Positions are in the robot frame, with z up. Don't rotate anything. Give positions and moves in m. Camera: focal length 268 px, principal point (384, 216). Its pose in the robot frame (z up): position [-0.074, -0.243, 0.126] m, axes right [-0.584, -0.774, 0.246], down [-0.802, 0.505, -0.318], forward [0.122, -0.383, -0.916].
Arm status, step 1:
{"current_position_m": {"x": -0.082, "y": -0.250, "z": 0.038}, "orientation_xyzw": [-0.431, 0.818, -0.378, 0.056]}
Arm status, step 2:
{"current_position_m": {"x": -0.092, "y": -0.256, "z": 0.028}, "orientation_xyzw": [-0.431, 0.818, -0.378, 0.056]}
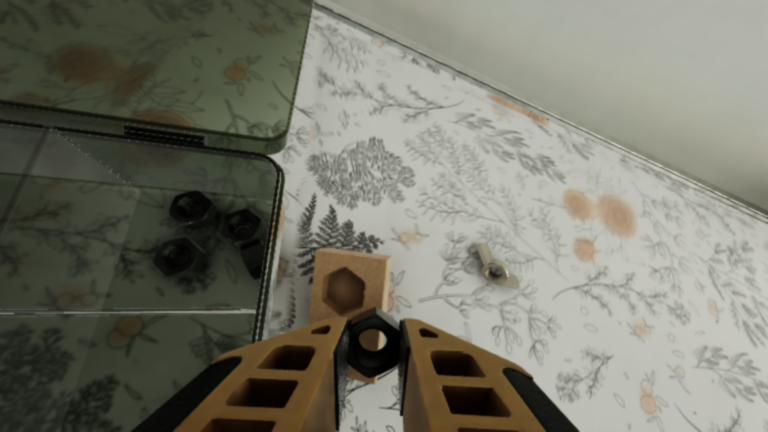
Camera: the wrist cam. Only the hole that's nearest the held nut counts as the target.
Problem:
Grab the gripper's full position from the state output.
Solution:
{"x": -0.092, "y": -0.256, "z": 0.028}

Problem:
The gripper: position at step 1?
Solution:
{"x": -0.082, "y": -0.250, "z": 0.038}

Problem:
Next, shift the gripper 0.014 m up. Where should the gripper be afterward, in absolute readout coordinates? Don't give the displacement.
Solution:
{"x": -0.092, "y": -0.256, "z": 0.042}

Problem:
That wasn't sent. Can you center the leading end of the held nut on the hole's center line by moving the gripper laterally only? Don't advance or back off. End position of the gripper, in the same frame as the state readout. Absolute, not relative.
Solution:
{"x": -0.074, "y": -0.247, "z": 0.023}
